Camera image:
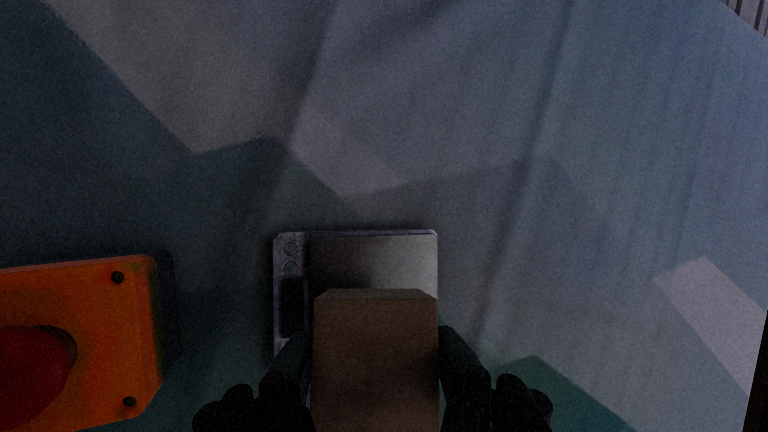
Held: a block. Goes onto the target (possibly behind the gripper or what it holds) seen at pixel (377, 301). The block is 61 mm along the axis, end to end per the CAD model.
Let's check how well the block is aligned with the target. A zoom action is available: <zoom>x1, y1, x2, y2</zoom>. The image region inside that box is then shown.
<zoom>230, 102, 560, 432</zoom>
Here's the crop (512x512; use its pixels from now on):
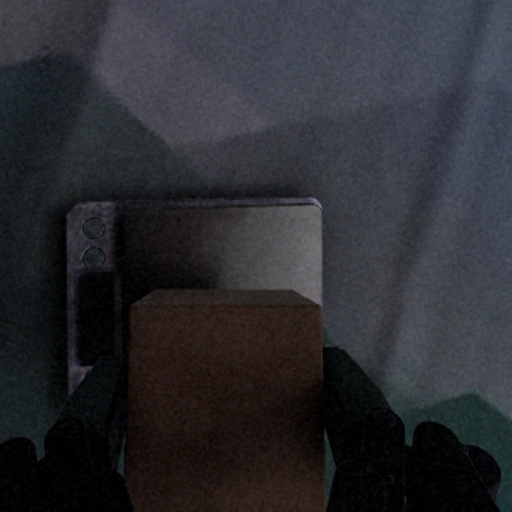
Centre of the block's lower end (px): (224, 362)
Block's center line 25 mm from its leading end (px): (224, 378)
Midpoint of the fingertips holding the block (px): (223, 355)
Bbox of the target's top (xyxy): [120, 202, 324, 430]
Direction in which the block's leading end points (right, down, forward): [-0.04, 0.14, 0.99]
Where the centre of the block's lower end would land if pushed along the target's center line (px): (206, 339)
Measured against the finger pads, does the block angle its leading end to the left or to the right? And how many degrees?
0 degrees
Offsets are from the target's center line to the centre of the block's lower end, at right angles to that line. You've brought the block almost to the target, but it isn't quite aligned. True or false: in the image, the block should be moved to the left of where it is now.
False
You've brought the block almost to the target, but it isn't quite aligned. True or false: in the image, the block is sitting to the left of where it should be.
True
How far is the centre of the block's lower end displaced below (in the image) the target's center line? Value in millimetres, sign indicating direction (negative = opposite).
13.0
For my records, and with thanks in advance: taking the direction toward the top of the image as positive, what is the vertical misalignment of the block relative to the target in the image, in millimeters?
-13.0 mm
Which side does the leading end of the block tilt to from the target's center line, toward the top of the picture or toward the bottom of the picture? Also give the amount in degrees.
9 degrees down
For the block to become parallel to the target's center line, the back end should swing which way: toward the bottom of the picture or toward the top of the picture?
Down
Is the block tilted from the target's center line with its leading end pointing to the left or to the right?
Right
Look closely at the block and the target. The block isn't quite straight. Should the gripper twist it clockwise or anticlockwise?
anticlockwise
